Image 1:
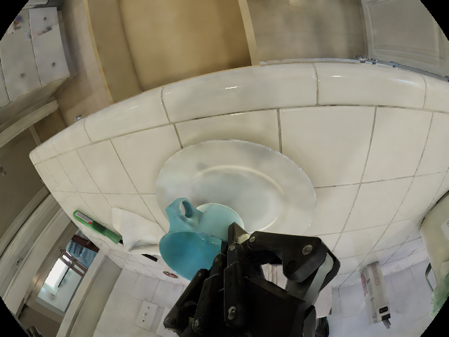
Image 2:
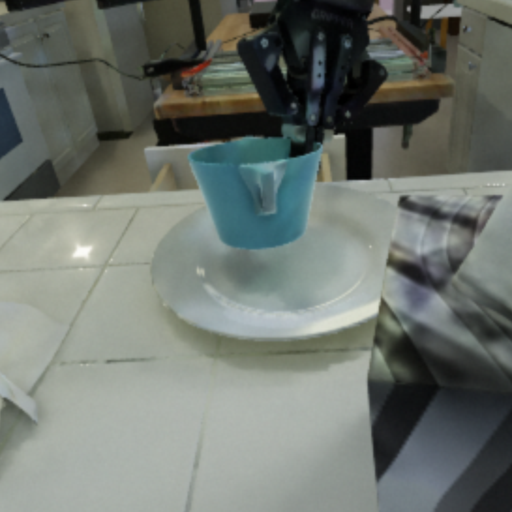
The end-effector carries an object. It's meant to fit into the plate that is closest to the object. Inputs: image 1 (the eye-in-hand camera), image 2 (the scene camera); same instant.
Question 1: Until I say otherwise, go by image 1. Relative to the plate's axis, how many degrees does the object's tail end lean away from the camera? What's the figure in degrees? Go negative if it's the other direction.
-11
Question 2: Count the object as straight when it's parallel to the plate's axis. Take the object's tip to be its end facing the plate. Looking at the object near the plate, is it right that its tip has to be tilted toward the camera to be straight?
Yes
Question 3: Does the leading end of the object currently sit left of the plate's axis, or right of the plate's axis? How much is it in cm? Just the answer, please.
1.5 cm left
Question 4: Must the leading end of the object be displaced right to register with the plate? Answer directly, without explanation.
Yes
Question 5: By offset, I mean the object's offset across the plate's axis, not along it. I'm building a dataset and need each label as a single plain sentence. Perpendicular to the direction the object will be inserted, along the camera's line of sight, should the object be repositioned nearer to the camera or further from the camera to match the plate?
It should be repositioned nearer to the camera.
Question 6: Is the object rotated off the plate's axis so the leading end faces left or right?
Right
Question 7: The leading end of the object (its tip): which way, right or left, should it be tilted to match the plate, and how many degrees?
Left, 4°
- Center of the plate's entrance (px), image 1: (231, 215)
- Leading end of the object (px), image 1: (217, 223)
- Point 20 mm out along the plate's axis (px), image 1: (229, 227)
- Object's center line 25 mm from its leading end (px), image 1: (212, 237)
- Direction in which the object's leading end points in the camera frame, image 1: [0.21, -0.40, 0.89]
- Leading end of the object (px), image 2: (262, 234)
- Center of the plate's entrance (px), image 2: (286, 242)
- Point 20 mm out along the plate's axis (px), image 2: (284, 221)
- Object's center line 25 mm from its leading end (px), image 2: (259, 203)
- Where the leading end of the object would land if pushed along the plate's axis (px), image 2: (264, 246)
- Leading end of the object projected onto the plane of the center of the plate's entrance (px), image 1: (219, 217)
